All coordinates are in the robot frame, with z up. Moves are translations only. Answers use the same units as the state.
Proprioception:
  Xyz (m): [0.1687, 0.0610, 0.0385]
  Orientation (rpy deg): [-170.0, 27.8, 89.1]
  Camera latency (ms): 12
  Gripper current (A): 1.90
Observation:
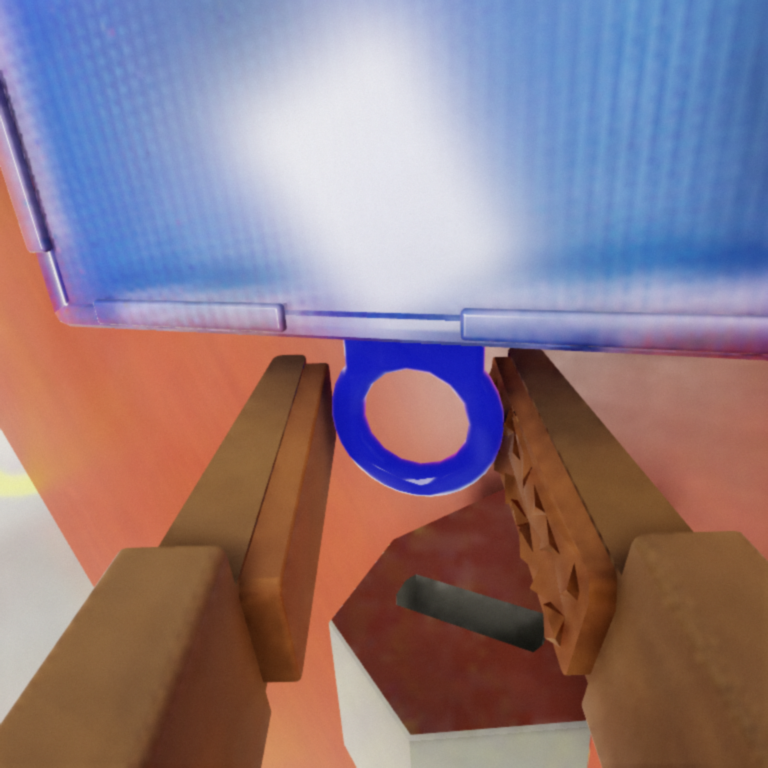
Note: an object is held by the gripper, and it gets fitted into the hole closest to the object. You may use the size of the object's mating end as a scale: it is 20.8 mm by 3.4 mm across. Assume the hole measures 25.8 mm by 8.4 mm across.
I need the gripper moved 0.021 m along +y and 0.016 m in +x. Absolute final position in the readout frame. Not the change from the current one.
[0.1847, 0.0820, 0.0385]
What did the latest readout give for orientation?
[-170.0, 27.8, 89.1]
